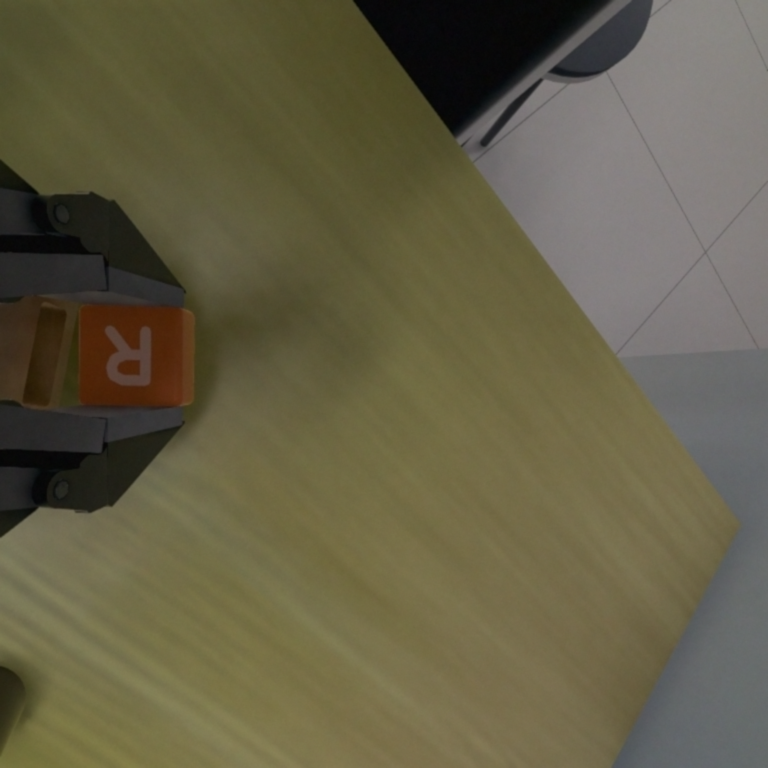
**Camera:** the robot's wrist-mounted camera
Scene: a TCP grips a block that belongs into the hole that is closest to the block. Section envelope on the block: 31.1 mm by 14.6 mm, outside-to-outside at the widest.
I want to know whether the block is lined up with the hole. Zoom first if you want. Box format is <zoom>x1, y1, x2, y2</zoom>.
<zoom>0, 180, 290, 470</zoom>
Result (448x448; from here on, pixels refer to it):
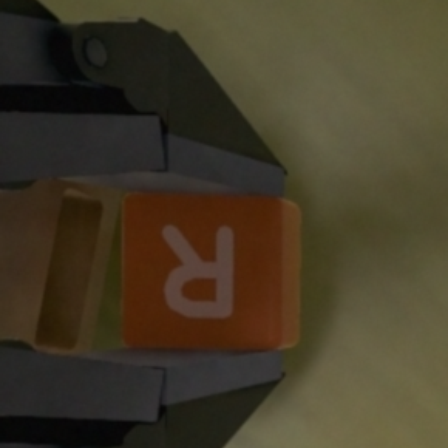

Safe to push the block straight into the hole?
Not yet. Tilt the block's back end 8° toward the bottom of the picture and 4° further from the camera, pivoting on its leading end. Twist it 4° clockwise, as seen from its back end. Move the block 2 mm toward the bottom of the picture. Then push it straight in.

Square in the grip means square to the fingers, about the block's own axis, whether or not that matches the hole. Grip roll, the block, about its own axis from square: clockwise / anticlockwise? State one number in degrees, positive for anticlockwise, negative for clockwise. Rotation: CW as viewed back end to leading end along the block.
-1
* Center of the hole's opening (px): (70, 271)
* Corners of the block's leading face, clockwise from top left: (118, 191), (155, 201), (154, 344), (117, 348)
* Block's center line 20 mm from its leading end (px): (236, 273)
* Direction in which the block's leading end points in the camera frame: [-1.00, -0.01, -0.06]
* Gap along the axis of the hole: 13 mm
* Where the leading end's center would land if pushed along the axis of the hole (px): (71, 261)
